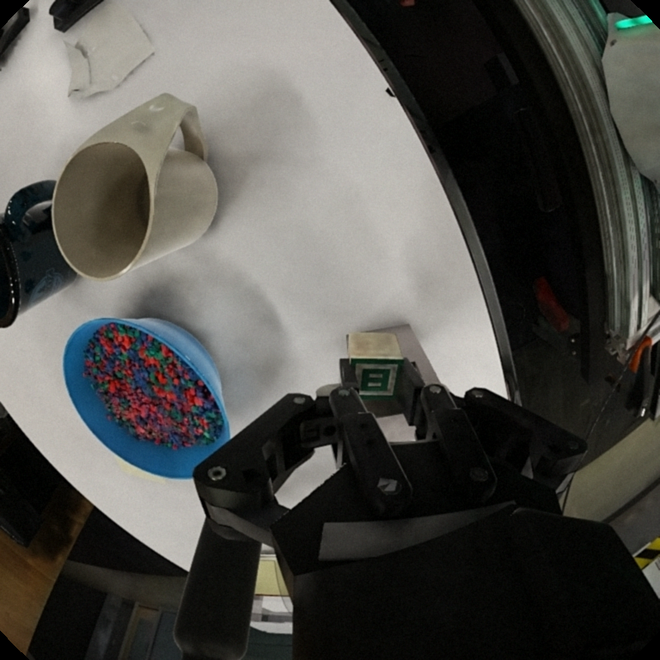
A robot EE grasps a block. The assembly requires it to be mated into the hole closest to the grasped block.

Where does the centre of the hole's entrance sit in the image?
(398, 376)
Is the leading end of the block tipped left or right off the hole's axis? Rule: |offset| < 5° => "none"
left
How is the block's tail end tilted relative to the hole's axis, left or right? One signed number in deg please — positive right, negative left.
+13
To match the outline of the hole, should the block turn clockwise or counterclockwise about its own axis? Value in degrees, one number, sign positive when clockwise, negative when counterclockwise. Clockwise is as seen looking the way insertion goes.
-1
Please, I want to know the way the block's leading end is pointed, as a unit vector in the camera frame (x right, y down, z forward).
[-0.02, 0.87, 0.50]
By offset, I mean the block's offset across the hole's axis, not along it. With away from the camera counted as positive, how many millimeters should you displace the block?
12.7 mm
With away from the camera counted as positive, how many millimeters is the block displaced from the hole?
-12.7 mm
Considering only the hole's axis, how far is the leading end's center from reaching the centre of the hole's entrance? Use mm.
6.2 mm
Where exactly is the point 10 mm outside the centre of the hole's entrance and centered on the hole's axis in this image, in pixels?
(397, 363)
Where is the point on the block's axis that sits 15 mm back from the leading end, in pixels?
(373, 364)
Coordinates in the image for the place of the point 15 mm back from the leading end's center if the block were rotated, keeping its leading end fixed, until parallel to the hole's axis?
(367, 363)
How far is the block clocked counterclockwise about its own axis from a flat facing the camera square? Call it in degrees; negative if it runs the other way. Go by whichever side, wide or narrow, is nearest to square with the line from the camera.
+9
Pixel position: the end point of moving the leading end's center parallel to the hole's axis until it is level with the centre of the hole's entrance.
(371, 392)
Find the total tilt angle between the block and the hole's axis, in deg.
13
